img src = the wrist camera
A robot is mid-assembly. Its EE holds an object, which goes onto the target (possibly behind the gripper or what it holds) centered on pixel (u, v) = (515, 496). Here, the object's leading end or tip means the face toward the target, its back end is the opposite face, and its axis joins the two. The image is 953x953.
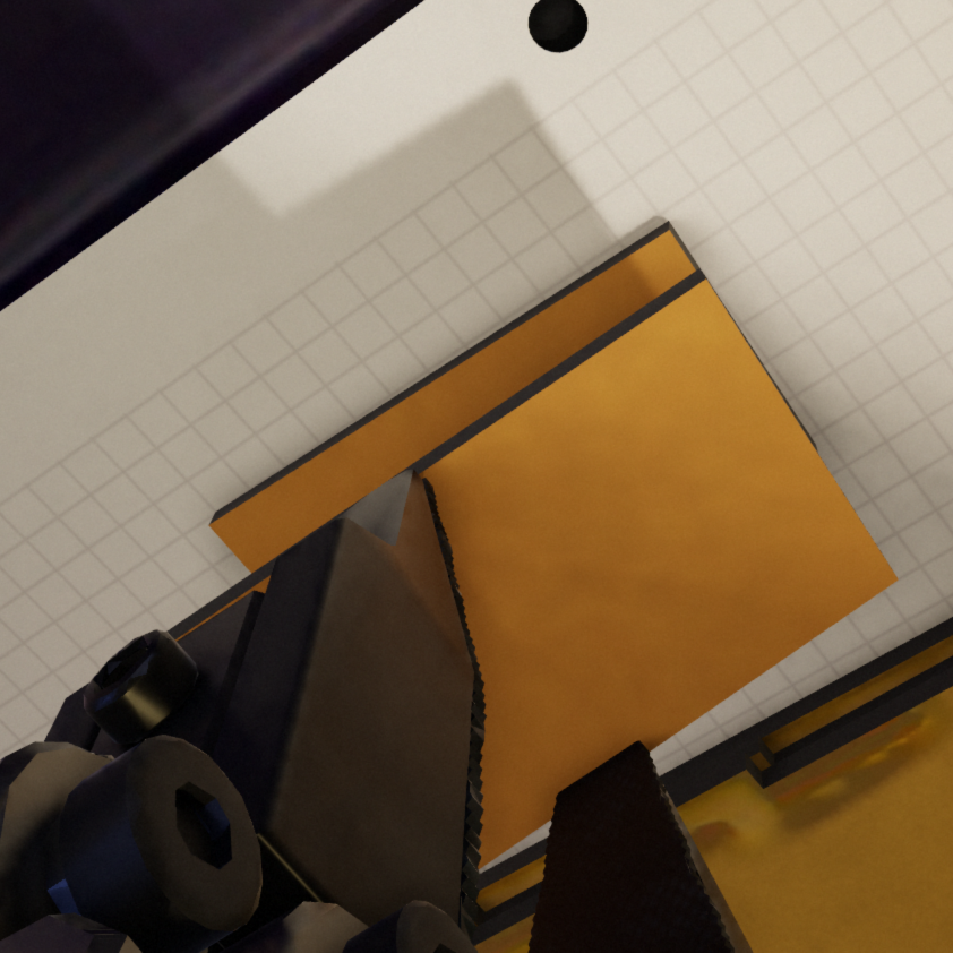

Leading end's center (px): (495, 633)
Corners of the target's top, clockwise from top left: (206, 524), (667, 228), (837, 466), (382, 728)
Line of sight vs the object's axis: 29.7 degrees
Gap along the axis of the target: 38 mm
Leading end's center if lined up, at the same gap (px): (479, 720)
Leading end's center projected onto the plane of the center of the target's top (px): (528, 425)

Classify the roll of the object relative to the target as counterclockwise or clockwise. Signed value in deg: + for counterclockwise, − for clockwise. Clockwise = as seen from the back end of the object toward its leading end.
-0.6

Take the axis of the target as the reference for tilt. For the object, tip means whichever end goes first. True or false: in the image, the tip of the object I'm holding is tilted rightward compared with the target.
False

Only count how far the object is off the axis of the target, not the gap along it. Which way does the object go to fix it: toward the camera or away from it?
Away from the camera, 9 mm.

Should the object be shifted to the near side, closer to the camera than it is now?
No

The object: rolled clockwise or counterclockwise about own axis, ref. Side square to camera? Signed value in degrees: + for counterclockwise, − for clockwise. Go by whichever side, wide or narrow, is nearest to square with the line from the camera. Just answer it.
+32.4

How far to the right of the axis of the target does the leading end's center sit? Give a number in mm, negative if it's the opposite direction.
0

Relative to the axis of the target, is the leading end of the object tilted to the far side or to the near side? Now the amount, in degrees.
5.6 degrees to the far side

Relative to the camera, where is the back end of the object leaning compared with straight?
Toward the camera
